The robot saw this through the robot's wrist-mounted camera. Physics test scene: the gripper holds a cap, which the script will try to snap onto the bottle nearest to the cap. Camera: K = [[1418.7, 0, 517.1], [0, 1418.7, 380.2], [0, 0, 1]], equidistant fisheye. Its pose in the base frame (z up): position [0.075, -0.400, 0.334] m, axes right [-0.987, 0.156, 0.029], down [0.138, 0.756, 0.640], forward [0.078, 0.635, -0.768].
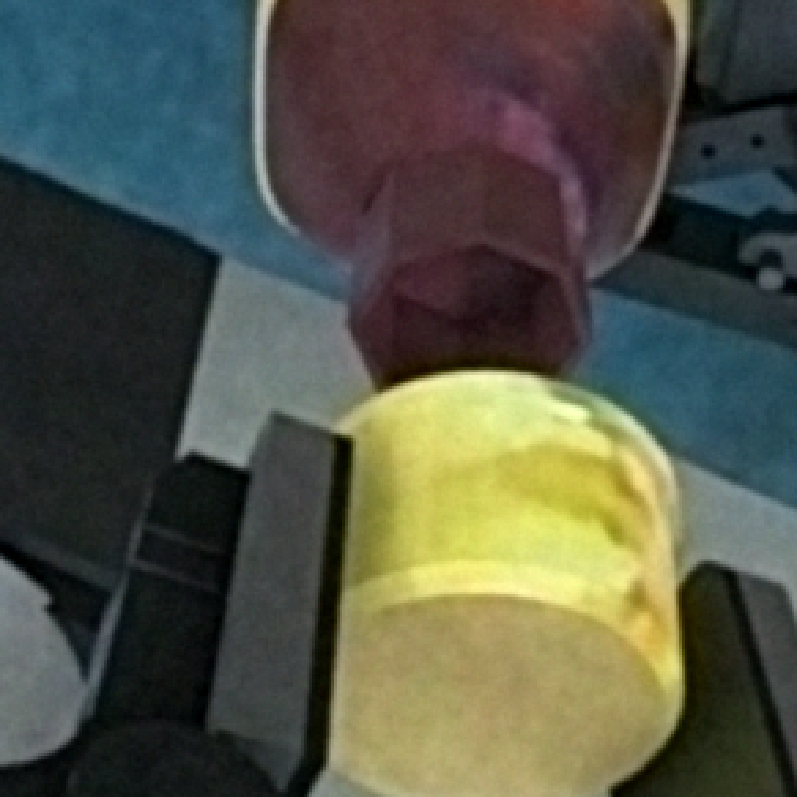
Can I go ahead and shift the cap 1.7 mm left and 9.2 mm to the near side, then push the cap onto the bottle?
Not yet. That move goes the wrong way. Tilt the cap's rear end 2° to the far side, pivoting on its leading end. Shift the cap 1.7 mm left and 9.2 mm to the far side. Then guide it straight on.
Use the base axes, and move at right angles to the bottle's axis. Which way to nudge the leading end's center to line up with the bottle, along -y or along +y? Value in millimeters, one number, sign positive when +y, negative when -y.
8.9
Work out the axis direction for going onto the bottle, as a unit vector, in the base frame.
[0.00, 0.00, -1.00]
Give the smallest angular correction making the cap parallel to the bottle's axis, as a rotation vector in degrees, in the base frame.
[-2, -1, 0]
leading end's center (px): (490, 515)
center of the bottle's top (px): (471, 335)
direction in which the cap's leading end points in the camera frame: [0.00, -0.61, 0.79]
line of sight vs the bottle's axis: 38°
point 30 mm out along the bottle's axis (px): (472, 527)
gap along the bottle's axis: 37.6 mm
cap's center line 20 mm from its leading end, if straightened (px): (494, 697)
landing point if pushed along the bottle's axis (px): (485, 267)
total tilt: 3°
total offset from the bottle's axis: 9.4 mm
